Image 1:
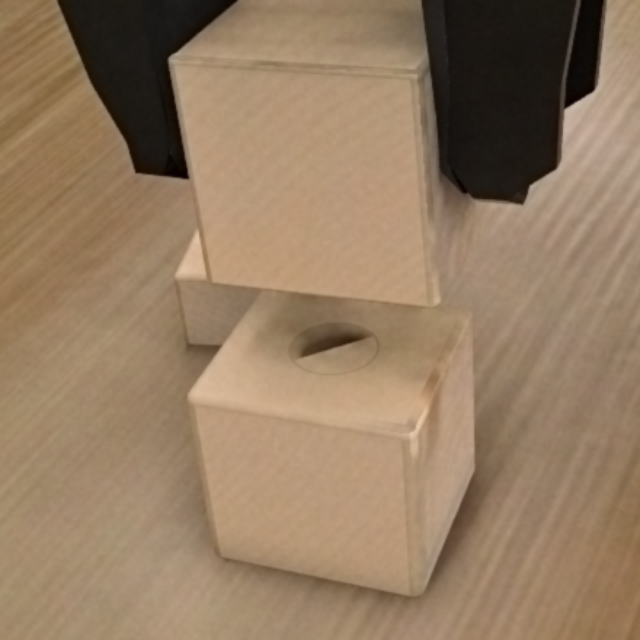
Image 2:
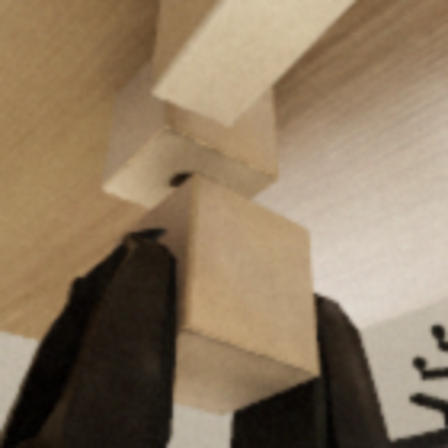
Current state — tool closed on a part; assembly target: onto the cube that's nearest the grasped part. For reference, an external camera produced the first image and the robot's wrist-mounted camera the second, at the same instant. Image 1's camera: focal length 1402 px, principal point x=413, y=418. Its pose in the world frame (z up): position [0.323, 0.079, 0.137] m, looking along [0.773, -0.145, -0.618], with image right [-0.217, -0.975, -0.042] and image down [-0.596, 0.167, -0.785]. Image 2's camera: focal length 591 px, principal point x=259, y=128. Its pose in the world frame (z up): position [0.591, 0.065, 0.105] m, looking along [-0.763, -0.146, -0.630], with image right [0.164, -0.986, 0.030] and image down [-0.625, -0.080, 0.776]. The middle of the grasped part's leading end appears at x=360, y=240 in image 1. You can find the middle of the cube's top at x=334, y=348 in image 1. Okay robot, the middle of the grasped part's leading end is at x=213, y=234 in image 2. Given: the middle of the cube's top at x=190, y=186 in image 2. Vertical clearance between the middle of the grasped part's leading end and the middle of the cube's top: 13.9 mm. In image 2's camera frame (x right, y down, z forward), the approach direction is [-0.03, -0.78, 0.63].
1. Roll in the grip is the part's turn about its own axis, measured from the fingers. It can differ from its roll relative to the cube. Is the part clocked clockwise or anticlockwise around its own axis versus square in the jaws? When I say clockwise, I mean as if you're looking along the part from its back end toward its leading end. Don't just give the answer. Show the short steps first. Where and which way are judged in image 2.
Across its leading end, its midline runs from x=151, y=207 to x=267, y=258
Square in the fingers, that would run from x=149, y=208 to x=269, y=257
So it's rolled about 2° clockwise
Answer: clockwise
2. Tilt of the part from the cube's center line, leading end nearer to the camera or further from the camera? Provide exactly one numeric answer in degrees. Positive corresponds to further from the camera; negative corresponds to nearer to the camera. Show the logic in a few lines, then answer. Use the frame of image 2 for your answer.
Leading end at x=213, y=234
20 mm back along its center line: x=209, y=325
If it were straight, that would be at x=211, y=328
The difference has a component of 2.3 px nearer to the camera
At about 1.98 px/mm, that's 2.3 / 1.98 = 1.2 mm
Its back end leans asin(1.2 / 20) = 3° that way, so its leading end points further from the camera
Answer: +3
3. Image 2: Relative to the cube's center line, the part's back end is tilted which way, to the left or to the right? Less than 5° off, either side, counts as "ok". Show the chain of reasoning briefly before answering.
Leading end at x=213, y=234
20 mm back along its center line: x=209, y=325
If it were straight, that would be at x=211, y=328
The difference has a component of 1.9 px to the left
At about 5.27 px/mm, that's 1.9 / 5.27 = 0.4 mm
Its back end leans asin(0.4 / 20) = 1° that way, so its leading end points to the right
Answer: ok
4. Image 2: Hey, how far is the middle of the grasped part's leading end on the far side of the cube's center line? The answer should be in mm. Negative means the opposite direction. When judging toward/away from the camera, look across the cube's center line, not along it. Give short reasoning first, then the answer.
Image 2: leading end at x=213, y=234, cube at x=190, y=186
Image 1: leading end at x=360, y=240, cube at x=334, y=348
Let g be the gap along the axis, d the offset away from image 2's camera, and s the offset to the right in image 2
s ≈ 5.4 mm
In image 2 it looks 9.9 mm out along the axis: 0.83 g + 0.55 d - 0.01 s = 9.9
In image 1 it looks 13.6 mm out along the axis: 0.82 g - 0.56 d + 0.11 s = 13.6
Solving: g = 13.9 mm, d = -2.9 mm
Answer: -2.9
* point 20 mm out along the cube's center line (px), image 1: x=322, y=217
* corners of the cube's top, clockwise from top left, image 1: x=267, y=275, x=477, y=304, x=413, y=433, x=180, y=394
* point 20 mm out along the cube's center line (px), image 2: x=186, y=267
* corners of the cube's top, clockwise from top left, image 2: x=97, y=191, x=167, y=127, x=284, y=180, x=208, y=232
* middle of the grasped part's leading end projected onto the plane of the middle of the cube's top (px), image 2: x=214, y=179
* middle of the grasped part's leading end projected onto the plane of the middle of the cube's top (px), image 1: x=367, y=328
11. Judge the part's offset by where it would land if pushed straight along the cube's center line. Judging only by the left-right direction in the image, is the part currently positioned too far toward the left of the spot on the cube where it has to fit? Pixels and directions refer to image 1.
No
